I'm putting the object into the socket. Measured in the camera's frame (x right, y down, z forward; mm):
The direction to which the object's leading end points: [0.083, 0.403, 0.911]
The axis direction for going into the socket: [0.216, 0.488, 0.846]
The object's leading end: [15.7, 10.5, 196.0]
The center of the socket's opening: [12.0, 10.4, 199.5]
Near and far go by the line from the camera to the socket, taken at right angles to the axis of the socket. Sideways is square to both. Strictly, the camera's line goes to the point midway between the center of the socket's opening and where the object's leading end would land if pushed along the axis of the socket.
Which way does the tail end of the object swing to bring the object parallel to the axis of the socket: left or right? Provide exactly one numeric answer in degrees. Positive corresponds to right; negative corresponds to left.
-6
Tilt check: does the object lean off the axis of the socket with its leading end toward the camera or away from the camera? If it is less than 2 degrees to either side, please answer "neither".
away
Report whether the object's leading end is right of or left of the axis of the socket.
right
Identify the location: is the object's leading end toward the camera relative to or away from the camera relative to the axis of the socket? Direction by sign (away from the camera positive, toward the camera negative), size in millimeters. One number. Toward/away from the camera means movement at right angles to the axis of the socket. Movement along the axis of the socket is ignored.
-2.9
